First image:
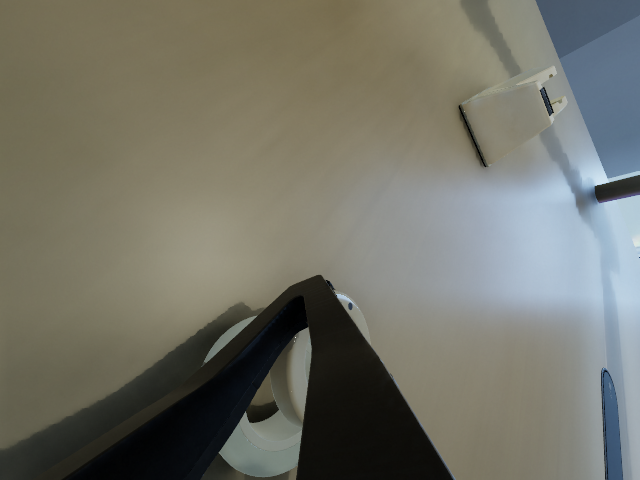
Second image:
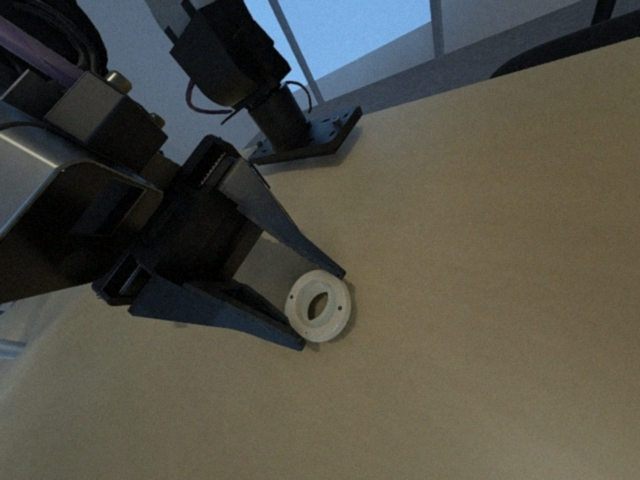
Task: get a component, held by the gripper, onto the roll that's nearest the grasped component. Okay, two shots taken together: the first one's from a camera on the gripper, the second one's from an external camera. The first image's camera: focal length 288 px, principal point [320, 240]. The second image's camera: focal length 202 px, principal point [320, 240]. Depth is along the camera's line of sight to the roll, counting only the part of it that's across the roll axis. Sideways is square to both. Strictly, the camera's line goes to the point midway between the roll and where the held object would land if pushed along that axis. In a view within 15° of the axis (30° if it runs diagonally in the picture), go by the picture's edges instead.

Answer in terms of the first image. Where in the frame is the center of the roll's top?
[286, 390]
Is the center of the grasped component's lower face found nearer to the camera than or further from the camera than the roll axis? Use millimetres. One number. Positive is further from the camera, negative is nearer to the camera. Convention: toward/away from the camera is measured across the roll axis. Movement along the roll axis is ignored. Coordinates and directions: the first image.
3.8
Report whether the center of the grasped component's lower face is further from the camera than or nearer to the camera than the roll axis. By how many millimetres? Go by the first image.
Further, 3.8 mm
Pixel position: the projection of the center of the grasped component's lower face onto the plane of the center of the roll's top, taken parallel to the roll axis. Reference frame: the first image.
[307, 353]
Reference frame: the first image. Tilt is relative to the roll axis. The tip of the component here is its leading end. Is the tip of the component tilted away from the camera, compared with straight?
No
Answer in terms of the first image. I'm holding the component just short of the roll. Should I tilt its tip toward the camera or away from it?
Away from the camera.
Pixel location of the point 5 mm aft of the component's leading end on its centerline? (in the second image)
[316, 303]
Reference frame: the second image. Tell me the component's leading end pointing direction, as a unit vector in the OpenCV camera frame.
[0.46, 0.41, 0.79]
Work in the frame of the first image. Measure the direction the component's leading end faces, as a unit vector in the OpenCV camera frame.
[-0.76, 0.16, 0.64]
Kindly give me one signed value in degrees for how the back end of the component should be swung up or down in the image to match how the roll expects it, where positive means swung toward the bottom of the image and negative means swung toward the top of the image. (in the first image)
+4°
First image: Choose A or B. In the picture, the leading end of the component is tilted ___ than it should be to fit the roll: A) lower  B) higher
A
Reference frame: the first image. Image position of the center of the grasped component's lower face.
[316, 355]
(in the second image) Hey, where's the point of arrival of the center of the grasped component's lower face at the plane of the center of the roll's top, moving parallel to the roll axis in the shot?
[324, 307]
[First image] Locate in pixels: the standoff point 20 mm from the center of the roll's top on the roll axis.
[327, 408]
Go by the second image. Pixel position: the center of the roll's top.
[310, 300]
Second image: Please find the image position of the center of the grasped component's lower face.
[320, 304]
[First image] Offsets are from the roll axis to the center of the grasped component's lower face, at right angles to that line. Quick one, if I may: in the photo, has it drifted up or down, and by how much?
Up, 11.9 mm
